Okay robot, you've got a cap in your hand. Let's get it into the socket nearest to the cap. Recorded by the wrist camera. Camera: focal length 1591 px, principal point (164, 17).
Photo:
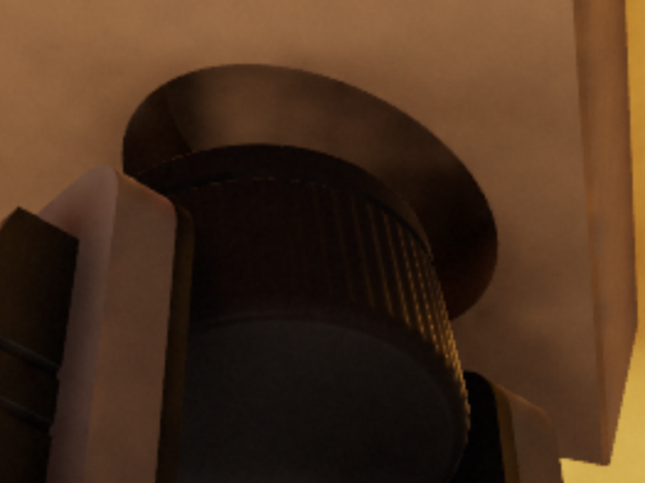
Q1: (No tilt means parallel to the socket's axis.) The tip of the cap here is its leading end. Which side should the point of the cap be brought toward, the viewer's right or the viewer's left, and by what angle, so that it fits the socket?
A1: The viewer's right, 21.0°
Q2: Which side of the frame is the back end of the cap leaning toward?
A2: Right
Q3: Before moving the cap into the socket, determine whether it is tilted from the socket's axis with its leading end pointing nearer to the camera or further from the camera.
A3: Further
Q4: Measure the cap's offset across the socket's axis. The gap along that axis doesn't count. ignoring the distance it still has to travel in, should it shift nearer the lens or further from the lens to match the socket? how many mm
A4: nearer the lens, 2.4 mm
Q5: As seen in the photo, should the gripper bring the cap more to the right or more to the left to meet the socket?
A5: It should bring it more to the right.
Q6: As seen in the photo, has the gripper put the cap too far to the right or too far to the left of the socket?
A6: It has put it too far to the left.
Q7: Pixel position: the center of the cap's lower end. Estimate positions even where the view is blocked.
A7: (245, 284)
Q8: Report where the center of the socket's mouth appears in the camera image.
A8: (303, 210)
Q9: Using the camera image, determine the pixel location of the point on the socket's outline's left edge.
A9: (124, 133)
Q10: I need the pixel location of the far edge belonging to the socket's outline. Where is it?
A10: (258, 313)
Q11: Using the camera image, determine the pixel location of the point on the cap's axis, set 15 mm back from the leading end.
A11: (262, 431)
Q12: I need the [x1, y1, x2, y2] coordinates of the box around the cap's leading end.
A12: [58, 140, 430, 411]
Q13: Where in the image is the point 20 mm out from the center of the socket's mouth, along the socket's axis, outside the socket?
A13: (222, 406)
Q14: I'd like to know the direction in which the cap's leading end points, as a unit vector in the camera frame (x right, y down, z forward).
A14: [-0.05, -0.57, 0.82]
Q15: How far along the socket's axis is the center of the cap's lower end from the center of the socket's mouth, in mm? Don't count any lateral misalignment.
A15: 7.5 mm
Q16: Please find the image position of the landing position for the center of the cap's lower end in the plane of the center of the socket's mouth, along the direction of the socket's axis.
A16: (274, 216)
